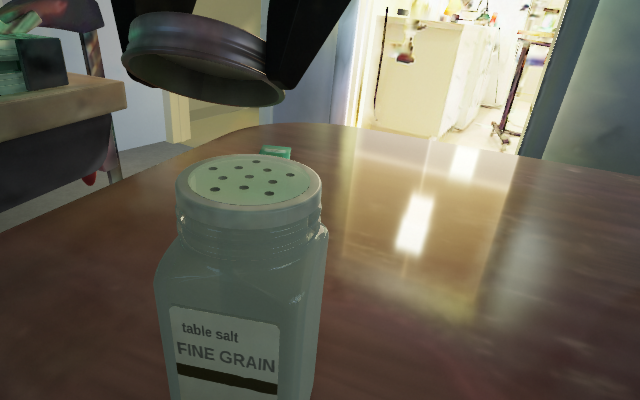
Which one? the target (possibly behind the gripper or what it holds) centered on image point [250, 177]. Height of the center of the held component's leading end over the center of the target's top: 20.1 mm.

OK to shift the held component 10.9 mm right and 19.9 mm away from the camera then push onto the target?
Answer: Not yet. That move goes the wrong way. Tilt the held component's back end 10 degrees left and 26 degrees toward the camera, pivoting on its leading end. Move the held component 10.9 mm right and 19.9 mm toward the camera. Then slide it straight on.
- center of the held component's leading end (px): (207, 85)
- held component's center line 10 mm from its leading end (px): (212, 51)
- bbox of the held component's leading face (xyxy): [120, 51, 284, 109]
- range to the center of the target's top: 10.5 cm
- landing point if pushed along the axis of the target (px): (210, 152)
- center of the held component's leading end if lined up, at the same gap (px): (249, 102)
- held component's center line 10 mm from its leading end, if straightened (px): (205, 48)
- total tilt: 28 degrees
